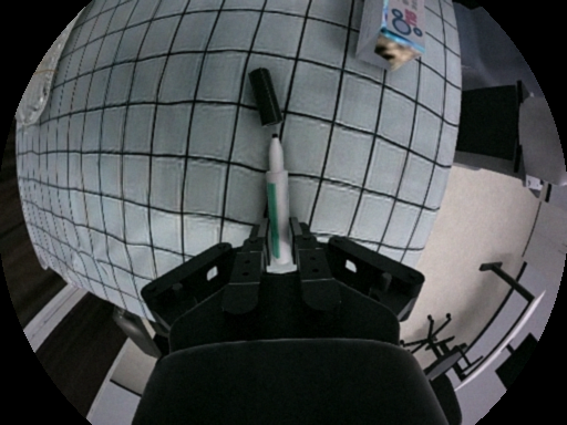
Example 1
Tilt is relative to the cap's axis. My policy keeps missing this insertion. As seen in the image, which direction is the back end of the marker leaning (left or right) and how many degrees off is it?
Left, 12 degrees
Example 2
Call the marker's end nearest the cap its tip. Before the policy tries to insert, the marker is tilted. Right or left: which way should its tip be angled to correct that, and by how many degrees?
Left, 12 degrees
